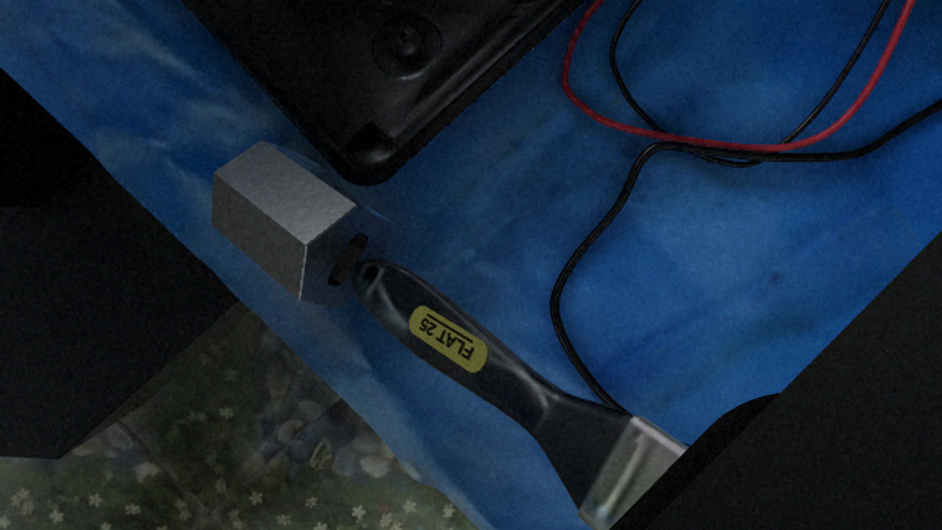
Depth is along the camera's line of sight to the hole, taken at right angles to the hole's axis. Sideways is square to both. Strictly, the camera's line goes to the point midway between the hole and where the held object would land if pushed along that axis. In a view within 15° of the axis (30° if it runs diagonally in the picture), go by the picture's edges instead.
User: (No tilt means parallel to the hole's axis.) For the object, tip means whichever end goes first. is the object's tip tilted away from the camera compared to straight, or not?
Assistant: yes
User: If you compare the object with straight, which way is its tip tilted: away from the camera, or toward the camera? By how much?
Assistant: Away from the camera, 15 degrees
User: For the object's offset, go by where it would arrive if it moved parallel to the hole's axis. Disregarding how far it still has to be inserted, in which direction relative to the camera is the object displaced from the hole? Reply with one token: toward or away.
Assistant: away
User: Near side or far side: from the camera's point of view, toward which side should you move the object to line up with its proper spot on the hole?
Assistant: Near side
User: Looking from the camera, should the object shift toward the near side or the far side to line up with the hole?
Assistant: Near side
